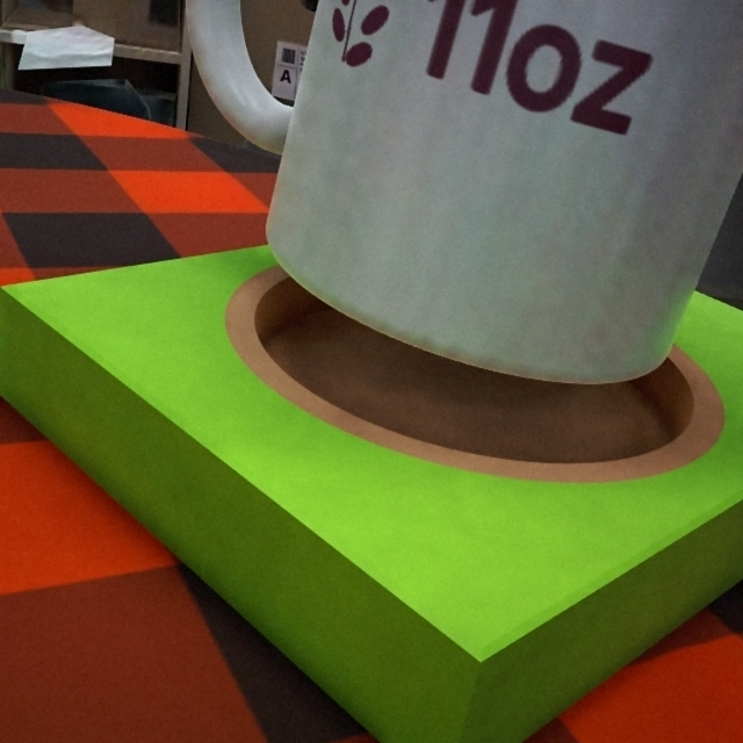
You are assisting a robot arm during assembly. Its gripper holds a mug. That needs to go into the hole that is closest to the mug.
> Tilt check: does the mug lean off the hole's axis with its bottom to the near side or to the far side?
near side
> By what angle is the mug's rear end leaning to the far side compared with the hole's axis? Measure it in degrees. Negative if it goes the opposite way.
3
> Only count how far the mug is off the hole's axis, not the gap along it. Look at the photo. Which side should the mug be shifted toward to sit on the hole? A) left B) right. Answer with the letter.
B
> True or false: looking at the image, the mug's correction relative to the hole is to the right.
True
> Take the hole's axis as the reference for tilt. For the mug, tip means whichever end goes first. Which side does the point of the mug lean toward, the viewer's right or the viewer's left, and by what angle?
The viewer's left, 5°
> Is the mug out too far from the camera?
Yes
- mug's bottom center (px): (462, 291)
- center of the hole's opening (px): (472, 344)
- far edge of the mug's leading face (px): (474, 240)
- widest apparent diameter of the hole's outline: 448 px
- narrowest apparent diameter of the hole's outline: 178 px
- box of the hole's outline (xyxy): [254, 261, 694, 463]
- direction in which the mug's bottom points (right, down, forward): [-0.26, 0.88, 0.40]
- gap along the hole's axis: 6.1 mm
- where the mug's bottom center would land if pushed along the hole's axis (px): (456, 318)
